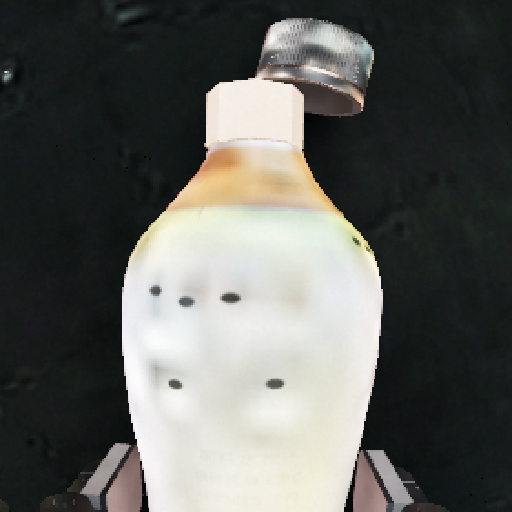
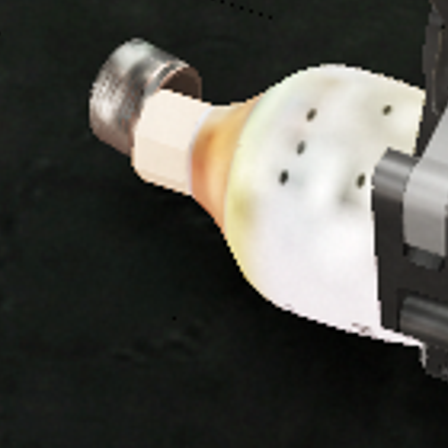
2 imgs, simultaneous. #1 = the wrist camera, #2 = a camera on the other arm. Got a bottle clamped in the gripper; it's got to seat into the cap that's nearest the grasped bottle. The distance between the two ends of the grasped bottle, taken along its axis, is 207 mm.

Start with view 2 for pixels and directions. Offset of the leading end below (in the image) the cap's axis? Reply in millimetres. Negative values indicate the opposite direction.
6.7
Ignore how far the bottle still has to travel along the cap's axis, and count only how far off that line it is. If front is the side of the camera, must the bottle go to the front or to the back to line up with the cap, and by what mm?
To the back, 14.9 mm.
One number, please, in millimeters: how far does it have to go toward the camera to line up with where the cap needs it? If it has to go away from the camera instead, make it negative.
-14.9 mm
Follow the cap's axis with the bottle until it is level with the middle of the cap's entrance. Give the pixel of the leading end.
[139, 126]
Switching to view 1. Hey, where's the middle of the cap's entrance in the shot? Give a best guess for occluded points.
[307, 97]
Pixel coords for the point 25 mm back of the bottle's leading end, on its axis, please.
[253, 182]
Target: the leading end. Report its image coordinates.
[255, 93]
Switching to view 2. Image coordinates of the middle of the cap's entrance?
[171, 117]
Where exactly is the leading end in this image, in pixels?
[152, 134]
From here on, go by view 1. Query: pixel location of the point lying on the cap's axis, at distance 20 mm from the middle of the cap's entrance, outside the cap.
[292, 162]
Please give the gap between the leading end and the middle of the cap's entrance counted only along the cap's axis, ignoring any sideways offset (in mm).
4.8
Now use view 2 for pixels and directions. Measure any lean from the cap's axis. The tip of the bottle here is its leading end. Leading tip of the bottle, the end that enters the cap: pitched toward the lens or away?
Toward the lens
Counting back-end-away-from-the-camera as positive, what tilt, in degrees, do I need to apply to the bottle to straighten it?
-5.7 degrees
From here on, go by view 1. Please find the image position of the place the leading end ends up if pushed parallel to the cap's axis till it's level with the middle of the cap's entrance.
[259, 77]
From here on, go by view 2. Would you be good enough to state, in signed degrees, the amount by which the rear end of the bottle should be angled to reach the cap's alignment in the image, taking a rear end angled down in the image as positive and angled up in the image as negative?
+9.6°
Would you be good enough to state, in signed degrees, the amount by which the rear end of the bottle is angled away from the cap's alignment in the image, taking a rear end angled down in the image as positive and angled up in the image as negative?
-9.6°
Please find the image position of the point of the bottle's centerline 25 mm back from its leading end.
[232, 161]
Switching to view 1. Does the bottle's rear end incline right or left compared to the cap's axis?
right
